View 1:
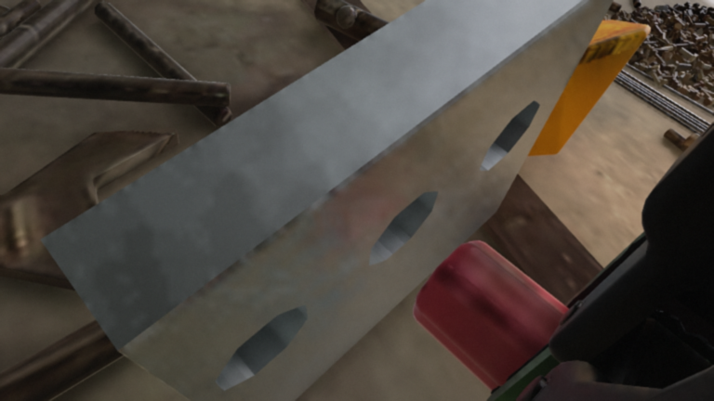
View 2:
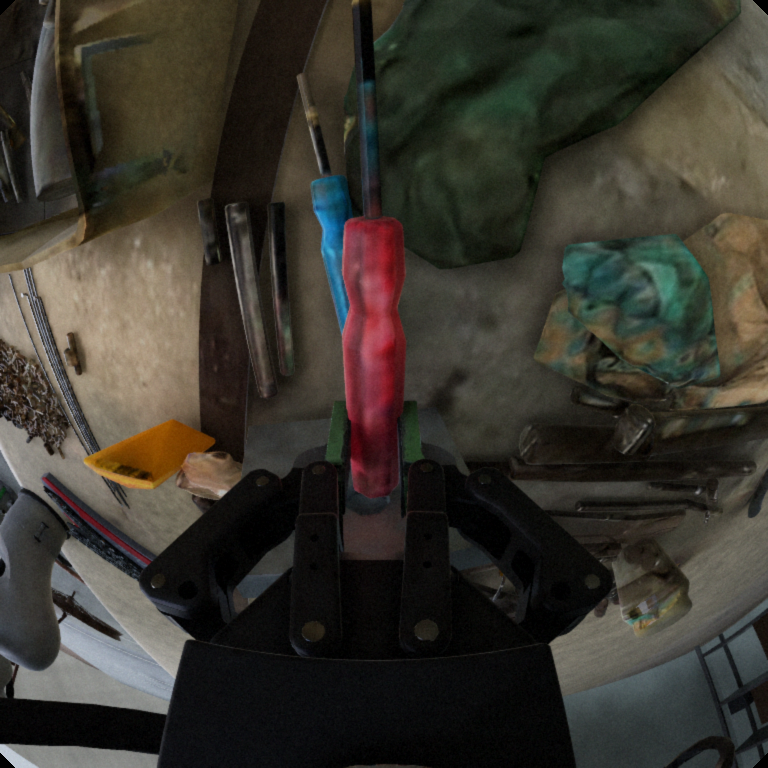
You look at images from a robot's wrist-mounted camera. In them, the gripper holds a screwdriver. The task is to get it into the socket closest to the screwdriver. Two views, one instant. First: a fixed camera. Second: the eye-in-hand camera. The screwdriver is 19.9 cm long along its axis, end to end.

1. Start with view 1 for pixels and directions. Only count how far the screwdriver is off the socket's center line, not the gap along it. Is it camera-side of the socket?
Yes.
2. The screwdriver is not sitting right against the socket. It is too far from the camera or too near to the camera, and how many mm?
Too near to the camera, by 5 mm.
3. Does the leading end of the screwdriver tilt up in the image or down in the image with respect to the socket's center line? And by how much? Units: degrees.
Down, 2°
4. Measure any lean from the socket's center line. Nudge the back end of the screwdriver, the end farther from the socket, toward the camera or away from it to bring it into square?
Away from it
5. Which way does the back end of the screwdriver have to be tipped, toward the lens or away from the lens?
Away from the lens
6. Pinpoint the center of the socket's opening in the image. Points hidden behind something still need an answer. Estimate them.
[403, 228]
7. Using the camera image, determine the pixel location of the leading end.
[440, 273]
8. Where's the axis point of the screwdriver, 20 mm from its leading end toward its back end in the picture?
[512, 334]
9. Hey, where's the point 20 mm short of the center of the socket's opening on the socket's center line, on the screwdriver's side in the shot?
[464, 283]
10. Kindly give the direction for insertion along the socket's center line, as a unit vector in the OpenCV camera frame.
[-0.69, -0.63, 0.36]
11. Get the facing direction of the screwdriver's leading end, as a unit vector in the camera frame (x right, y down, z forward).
[-0.70, -0.59, 0.39]
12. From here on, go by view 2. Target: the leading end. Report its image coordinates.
[375, 482]
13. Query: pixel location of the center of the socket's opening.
[366, 497]
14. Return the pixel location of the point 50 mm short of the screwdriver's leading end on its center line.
[373, 404]
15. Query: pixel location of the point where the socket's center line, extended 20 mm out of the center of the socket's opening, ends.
[365, 471]
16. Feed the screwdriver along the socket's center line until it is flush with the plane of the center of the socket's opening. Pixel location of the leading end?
[375, 501]
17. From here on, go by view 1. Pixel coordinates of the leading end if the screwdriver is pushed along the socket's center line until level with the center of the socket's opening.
[393, 230]
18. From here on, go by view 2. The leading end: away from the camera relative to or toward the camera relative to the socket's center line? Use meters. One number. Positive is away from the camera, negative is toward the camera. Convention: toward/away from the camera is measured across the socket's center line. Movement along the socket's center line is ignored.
-0.003
